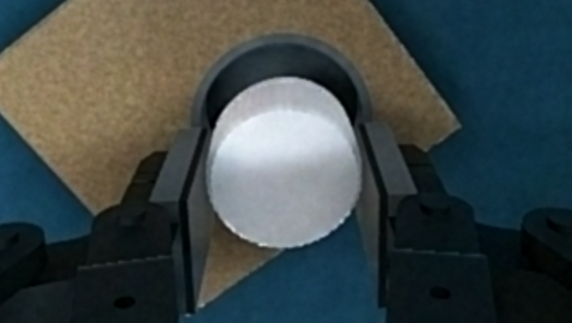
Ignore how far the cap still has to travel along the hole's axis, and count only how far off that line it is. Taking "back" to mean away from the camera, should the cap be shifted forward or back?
forward

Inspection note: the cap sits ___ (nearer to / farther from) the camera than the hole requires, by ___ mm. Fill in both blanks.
Farther from, 5.1 mm
